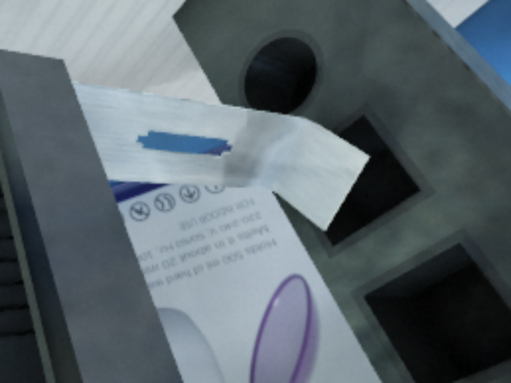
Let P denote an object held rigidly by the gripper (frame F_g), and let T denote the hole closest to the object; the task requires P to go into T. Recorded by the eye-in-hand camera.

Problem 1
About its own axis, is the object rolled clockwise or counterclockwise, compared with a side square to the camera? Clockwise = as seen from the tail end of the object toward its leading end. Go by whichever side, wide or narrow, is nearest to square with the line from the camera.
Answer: Clockwise
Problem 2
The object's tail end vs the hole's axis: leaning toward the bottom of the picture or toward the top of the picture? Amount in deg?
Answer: Down, 5.8°
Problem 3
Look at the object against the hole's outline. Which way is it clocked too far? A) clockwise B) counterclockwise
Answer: B
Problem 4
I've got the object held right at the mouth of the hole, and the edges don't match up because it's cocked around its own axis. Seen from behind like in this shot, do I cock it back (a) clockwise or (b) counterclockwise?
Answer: a
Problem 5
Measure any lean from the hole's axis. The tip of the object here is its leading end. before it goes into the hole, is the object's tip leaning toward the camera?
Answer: yes
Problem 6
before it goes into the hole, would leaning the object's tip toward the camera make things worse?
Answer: yes
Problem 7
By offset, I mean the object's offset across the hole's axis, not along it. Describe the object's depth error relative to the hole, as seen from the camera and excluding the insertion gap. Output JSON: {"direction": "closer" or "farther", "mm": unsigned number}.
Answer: {"direction": "farther", "mm": 0.8}
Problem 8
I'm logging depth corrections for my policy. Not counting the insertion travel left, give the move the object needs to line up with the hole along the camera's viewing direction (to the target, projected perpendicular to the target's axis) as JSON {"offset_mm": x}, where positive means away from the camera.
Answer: {"offset_mm": -0.8}
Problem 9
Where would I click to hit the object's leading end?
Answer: (316, 173)
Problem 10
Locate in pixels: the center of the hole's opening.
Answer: (348, 180)
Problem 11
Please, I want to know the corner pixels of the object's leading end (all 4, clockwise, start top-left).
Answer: (308, 118), (369, 156), (325, 230), (272, 187)
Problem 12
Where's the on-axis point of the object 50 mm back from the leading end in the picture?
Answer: (140, 158)
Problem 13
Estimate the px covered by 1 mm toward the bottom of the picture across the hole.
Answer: 4.2
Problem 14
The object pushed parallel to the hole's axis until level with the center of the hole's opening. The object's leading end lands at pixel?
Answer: (345, 180)
